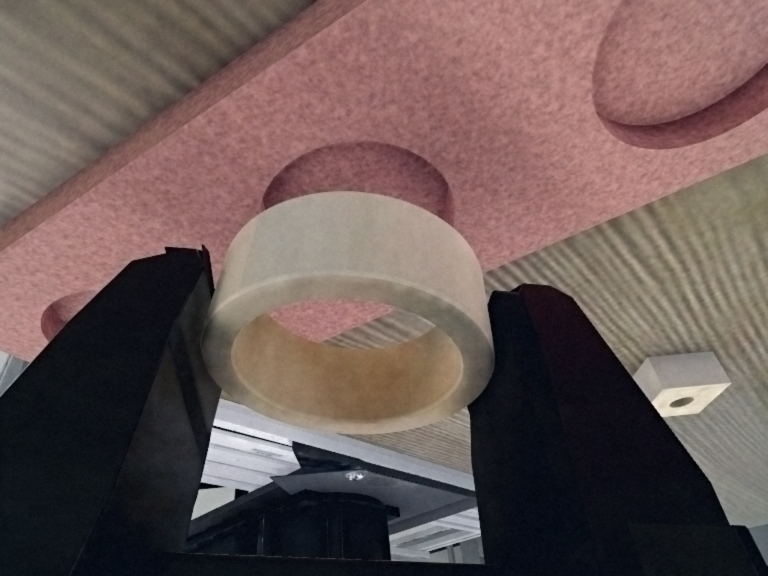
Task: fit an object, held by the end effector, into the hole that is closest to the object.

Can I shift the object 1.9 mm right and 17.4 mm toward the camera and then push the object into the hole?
Not yet. That move goes the wrong way. Tilt the object's back end 6° right and 2° away from the camera, pivoting on its leading end. Move the object 1.9 mm right and 17.4 mm away from the camera. Then guide it straight in.
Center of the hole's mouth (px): (359, 224)
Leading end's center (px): (354, 291)
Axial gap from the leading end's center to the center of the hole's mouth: 33.4 mm
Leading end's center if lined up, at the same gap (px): (370, 348)
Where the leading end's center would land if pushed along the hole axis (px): (345, 162)
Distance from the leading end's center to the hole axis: 17.5 mm
